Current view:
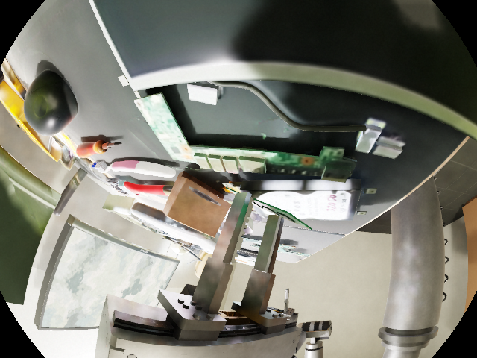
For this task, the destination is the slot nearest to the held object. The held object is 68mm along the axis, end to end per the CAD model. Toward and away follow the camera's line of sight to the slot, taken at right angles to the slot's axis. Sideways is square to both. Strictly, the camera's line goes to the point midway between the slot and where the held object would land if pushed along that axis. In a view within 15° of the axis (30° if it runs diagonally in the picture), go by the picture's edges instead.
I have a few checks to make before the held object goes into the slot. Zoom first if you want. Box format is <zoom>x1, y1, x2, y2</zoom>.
<zoom>150, 120, 310, 280</zoom>
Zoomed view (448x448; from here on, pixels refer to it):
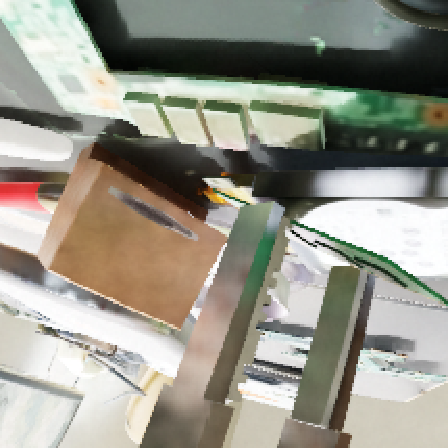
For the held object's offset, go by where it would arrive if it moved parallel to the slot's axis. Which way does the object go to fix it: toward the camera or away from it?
Toward the camera, 16 mm.
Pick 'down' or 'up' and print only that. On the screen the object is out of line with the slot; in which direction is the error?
up
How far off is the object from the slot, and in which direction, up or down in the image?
11 mm up
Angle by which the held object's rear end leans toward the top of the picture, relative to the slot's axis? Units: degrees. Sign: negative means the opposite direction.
-4
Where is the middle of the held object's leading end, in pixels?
(248, 212)
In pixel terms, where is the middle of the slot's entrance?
(155, 215)
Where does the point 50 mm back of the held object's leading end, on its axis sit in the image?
(364, 261)
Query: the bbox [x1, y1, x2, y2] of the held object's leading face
[211, 188, 281, 233]
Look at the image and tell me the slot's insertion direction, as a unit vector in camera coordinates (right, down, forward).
[-0.54, -0.09, 0.83]
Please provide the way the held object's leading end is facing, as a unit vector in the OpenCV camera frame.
[-0.53, -0.15, 0.84]
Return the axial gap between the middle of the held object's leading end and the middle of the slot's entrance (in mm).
27 mm
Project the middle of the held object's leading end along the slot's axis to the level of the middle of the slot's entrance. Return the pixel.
(206, 199)
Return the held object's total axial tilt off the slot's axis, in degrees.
4°
